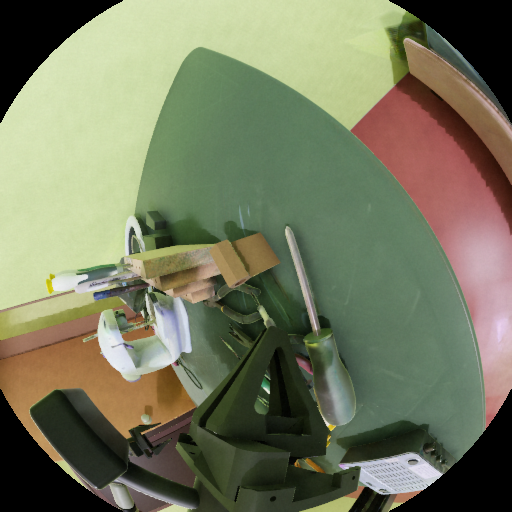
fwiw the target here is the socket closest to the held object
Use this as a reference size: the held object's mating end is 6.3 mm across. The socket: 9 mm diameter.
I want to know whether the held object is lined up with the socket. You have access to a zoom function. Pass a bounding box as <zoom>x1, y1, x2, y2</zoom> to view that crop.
<zoom>210, 250, 310, 350</zoom>
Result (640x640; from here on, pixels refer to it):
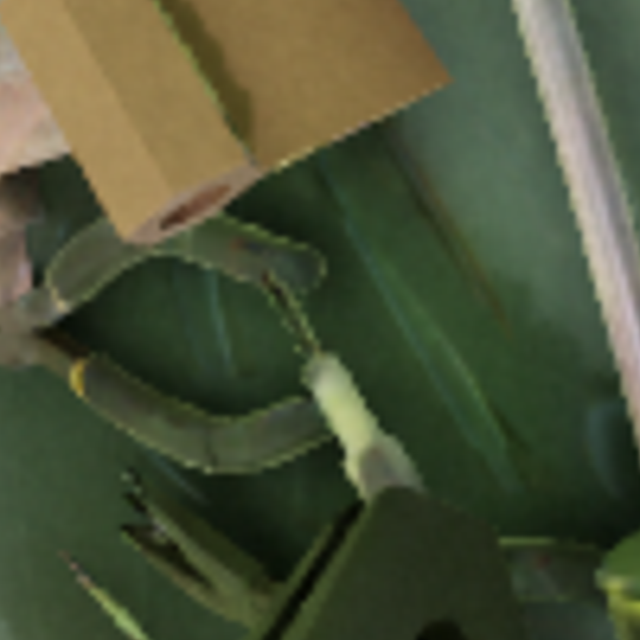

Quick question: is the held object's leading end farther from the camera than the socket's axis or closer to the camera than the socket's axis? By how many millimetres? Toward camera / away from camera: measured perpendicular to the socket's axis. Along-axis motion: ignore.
Can't tell exactly from this view: probably between 4.0 mm closer and 10.0 mm farther. A closer look or another angle would help.

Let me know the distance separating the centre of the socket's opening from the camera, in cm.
14.0 cm

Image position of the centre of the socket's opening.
(195, 206)

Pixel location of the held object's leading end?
(265, 270)

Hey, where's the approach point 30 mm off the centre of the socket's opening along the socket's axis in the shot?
(337, 441)

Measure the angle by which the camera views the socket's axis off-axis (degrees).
78°

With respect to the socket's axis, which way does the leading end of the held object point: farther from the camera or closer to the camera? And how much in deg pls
0°

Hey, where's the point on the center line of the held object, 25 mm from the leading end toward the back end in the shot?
(377, 465)

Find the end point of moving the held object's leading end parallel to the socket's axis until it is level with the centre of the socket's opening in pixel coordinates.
(222, 199)

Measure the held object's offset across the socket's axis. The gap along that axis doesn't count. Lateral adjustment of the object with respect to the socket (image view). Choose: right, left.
Left

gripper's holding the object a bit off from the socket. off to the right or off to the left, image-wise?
to the right

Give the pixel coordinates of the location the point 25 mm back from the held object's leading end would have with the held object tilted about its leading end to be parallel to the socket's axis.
(382, 461)

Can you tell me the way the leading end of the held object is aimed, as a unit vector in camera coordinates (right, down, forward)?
[-0.49, -0.82, 0.29]
